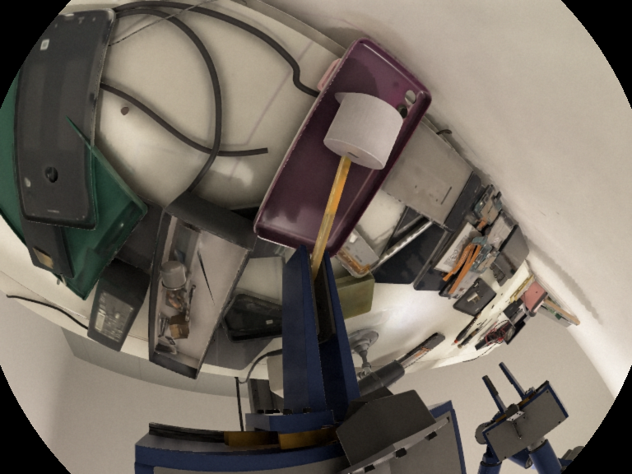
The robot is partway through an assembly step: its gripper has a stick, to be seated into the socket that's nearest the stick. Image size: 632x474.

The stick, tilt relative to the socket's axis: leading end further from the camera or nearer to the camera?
Further
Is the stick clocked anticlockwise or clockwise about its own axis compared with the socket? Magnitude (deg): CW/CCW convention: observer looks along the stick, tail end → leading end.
Unclear from this view: somewhere between 30 degrees clockwise and 11 degrees anticlockwise. A closer look or another angle would help.
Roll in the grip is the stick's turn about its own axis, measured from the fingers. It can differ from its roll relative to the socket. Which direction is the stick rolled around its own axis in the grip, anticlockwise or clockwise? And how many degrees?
Hard to tell from this view: somewhere between 23 degrees clockwise and 18 degrees anticlockwise. A closer look or another angle would help.
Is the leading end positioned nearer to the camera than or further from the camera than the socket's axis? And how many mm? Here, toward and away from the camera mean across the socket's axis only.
Can't tell exactly from this view: probably between 0.0 mm and 12.0 mm further. A closer look or another angle would help.
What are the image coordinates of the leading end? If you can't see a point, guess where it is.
(346, 157)
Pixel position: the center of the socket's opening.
(353, 155)
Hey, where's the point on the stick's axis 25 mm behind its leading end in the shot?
(334, 196)
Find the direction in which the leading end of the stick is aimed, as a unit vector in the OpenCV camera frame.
[0.30, -0.95, -0.03]
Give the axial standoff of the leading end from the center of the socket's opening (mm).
1.5
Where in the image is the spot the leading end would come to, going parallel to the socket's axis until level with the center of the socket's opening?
(347, 155)
